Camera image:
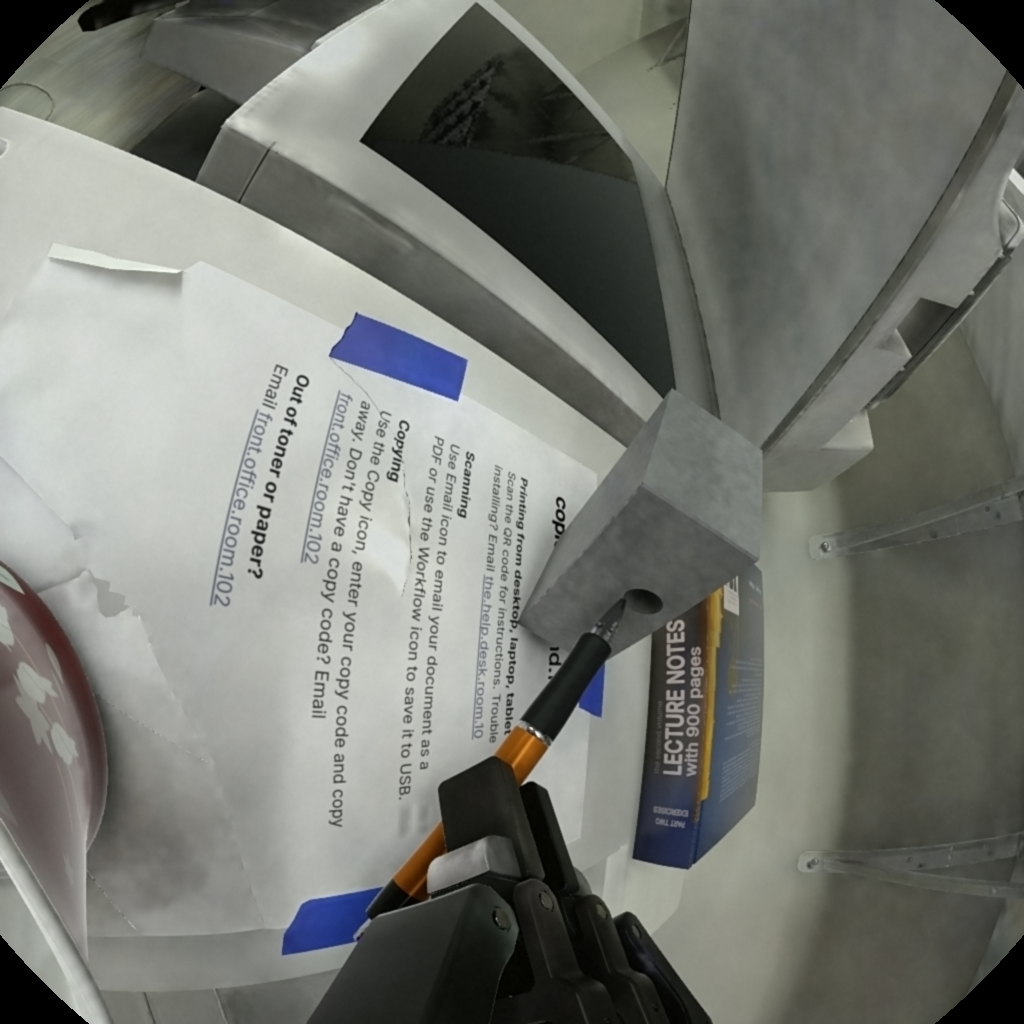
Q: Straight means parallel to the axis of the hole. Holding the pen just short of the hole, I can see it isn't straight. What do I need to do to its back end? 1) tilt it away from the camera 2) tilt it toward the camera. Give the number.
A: 2
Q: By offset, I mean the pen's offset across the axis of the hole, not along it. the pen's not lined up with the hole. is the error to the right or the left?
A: to the left
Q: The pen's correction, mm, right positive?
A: 7 mm
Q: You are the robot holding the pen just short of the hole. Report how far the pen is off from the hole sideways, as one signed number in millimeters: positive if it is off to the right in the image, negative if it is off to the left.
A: -7 mm
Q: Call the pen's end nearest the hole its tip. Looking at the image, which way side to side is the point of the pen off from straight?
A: Right
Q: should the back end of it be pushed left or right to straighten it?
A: right
